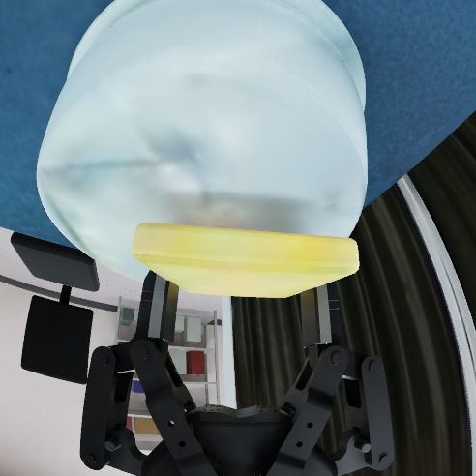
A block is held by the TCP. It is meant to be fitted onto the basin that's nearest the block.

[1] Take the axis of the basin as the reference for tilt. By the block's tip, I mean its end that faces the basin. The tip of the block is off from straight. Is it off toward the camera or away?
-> toward

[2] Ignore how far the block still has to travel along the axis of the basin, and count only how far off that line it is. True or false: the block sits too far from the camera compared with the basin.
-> False

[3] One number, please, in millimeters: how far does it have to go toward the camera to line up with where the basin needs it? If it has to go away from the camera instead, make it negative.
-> -5.7 mm

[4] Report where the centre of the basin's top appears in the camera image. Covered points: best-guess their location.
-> (197, 237)

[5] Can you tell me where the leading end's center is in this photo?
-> (242, 263)

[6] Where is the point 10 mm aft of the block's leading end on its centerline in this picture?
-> (241, 284)

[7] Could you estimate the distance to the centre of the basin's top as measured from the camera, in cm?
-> 13.6 cm

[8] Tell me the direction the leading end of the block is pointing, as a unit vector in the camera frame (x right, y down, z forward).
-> [0.02, -0.94, 0.35]

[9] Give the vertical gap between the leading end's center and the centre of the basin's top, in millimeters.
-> 18.1

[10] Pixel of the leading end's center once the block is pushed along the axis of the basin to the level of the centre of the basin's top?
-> (241, 232)

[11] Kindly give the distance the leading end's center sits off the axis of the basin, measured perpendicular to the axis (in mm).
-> 23.8
